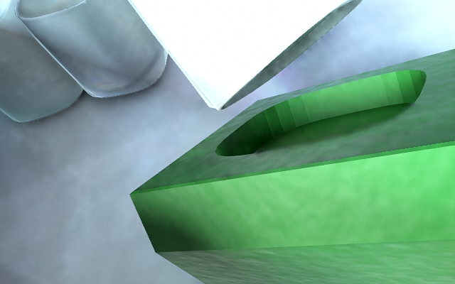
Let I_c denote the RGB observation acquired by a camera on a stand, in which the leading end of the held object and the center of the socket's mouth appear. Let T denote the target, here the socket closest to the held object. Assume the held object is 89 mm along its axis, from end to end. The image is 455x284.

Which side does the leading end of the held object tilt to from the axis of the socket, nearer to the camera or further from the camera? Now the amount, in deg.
Nearer, 10 deg
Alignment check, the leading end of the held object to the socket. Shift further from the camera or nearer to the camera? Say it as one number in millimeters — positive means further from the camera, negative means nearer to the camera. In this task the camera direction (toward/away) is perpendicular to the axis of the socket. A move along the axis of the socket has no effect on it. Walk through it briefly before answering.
Leading end at (294, 52), socket at (318, 110)
Gap along the axis ≈ 21.9 mm
Pushed straight in, it lands at (309, 100)
Its miss has a component of 12.0 px further from the camera
Scale that way ≈ 0.51 px/mm
Offset = 12.0 / 0.51 = 23.5 mm
Answer: -23.5
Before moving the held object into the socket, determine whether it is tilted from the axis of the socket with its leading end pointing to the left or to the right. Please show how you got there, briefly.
Leading end at (294, 52)
20 mm back along its center line: (265, 16)
If it were straight, that would be at (279, 7)
The difference has a component of 16.4 px to the left
At about 2.4 px/mm, that's 16.4 / 2.4 = 6.8 mm
Its rear end leans asin(6.8 / 20) = 20° that way, so its leading end points to the right
Answer: Right
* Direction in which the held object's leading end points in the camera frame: [0.62, 0.79, -0.02]
